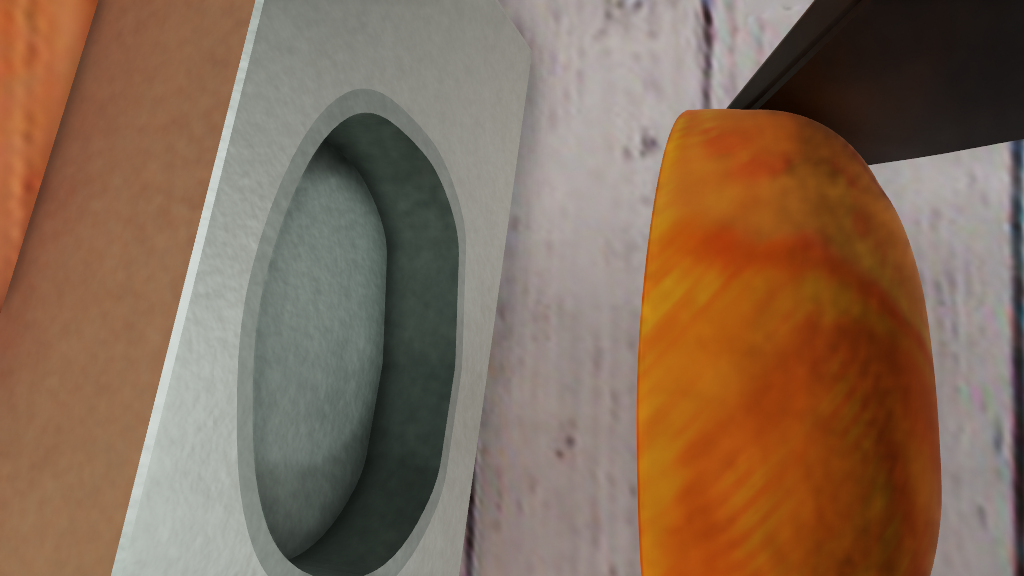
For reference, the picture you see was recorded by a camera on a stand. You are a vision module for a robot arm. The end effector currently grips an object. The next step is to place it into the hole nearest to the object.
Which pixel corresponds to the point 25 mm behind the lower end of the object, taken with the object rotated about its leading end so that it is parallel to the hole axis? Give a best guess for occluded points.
(932, 403)
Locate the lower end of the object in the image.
(691, 391)
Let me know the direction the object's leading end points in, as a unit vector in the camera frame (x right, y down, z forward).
[-0.91, 0.03, 0.42]
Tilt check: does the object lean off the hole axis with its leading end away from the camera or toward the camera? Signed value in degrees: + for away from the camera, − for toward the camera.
0.7
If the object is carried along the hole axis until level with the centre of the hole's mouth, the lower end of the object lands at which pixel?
(340, 373)
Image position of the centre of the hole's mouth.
(374, 342)
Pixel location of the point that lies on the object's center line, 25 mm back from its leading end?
(932, 397)
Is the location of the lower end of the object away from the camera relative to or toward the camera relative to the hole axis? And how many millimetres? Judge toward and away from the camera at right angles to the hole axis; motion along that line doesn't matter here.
toward, 8.2 mm
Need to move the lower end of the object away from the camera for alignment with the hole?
yes
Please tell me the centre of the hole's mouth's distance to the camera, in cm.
12.8 cm
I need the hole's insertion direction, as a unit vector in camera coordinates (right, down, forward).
[-0.91, 0.00, 0.42]
